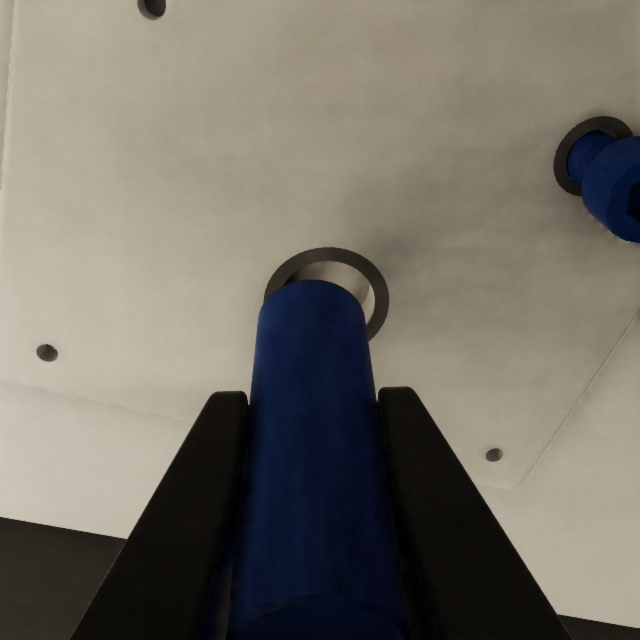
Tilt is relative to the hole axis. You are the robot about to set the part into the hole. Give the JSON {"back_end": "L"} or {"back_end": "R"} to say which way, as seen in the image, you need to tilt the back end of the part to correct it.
{"back_end": "R"}
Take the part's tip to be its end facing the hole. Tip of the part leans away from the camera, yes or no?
No
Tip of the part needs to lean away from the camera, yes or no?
Yes
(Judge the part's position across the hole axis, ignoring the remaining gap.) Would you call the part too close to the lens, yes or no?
Yes
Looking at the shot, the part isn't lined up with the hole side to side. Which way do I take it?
Right
